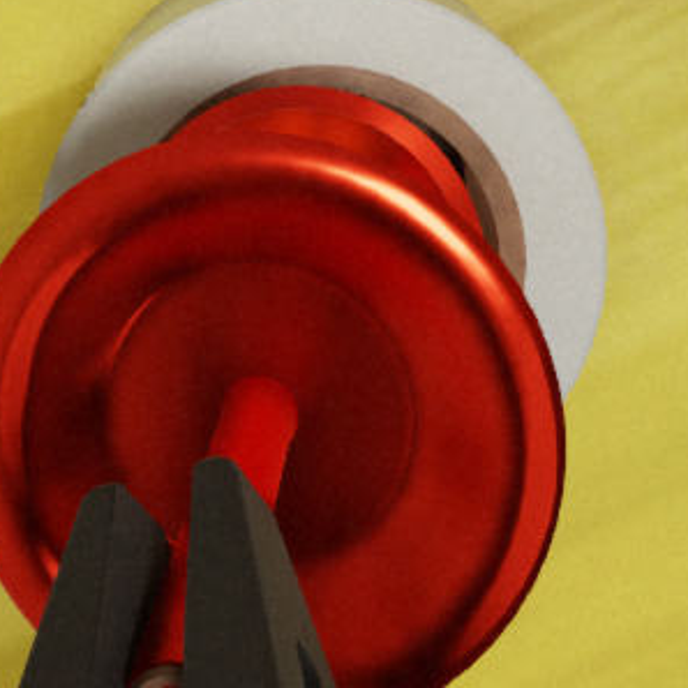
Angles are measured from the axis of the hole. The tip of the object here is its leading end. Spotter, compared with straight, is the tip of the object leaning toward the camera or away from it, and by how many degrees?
Away from the camera, 6°
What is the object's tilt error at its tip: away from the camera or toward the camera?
The tip is off by 6° away from the camera.
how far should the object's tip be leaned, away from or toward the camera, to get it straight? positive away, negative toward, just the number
-6°
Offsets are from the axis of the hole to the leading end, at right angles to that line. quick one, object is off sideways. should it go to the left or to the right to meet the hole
to the right
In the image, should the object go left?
No
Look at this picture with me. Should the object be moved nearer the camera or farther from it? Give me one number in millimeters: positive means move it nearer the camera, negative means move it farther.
-2.8 mm
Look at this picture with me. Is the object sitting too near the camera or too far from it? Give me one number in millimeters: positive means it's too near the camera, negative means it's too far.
+2.8 mm
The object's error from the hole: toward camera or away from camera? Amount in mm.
Toward camera, 2.8 mm.
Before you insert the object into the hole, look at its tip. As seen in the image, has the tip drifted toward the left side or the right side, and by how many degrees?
The right side, 6 degrees
